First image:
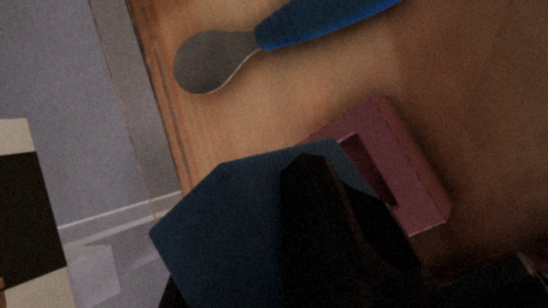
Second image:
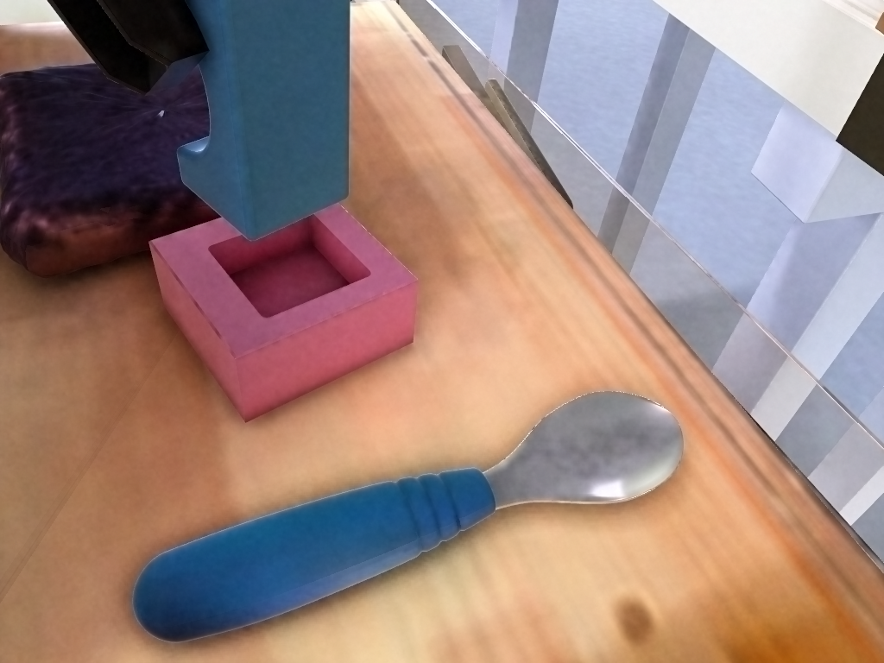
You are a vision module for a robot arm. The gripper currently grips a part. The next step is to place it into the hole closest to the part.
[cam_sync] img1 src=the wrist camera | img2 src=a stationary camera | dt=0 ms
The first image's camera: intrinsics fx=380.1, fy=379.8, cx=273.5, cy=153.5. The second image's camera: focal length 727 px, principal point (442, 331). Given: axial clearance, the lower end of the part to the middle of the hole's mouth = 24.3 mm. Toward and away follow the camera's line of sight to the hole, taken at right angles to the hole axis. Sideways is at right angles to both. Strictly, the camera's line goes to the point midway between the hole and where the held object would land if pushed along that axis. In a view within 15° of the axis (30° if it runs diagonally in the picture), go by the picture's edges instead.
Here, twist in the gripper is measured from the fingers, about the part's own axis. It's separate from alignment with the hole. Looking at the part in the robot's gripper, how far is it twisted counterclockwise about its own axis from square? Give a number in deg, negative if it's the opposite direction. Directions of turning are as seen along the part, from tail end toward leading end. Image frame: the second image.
0
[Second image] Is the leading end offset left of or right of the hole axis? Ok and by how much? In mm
4.3 mm left
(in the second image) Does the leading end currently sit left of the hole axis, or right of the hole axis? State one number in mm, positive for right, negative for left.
-4.3
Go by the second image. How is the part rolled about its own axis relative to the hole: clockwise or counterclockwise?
counterclockwise
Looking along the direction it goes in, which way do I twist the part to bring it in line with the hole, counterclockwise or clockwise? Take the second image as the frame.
Twist it 7° clockwise.
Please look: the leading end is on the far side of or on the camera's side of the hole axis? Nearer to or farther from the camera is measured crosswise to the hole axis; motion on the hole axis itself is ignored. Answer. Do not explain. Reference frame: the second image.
camera's side
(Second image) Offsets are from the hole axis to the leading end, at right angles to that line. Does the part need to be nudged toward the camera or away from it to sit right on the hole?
Away from it
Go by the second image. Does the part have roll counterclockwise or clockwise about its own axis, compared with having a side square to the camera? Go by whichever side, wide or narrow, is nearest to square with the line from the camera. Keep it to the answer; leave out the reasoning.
counterclockwise
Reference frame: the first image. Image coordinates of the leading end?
(328, 196)
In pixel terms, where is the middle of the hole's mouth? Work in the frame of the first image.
(342, 187)
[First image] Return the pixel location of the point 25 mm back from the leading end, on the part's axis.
(294, 216)
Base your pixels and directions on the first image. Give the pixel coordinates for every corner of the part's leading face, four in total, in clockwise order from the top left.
(275, 183), (334, 135), (390, 212), (322, 254)
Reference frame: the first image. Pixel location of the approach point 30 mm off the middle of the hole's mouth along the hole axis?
(310, 206)
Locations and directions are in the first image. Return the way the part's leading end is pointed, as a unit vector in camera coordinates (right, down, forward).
[0.51, -0.12, 0.85]
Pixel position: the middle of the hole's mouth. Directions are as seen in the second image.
(289, 260)
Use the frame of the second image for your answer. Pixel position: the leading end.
(266, 191)
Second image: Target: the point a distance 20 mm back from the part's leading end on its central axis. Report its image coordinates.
(259, 119)
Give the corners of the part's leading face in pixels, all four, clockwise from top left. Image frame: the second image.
(180, 183), (279, 145), (351, 199), (251, 245)
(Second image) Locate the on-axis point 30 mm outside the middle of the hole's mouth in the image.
(282, 167)
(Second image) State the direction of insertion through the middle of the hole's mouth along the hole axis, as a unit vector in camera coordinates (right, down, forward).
[-0.09, 0.70, 0.71]
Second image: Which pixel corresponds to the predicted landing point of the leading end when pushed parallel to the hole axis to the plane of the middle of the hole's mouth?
(273, 266)
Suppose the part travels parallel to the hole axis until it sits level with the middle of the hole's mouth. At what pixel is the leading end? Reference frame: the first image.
(351, 182)
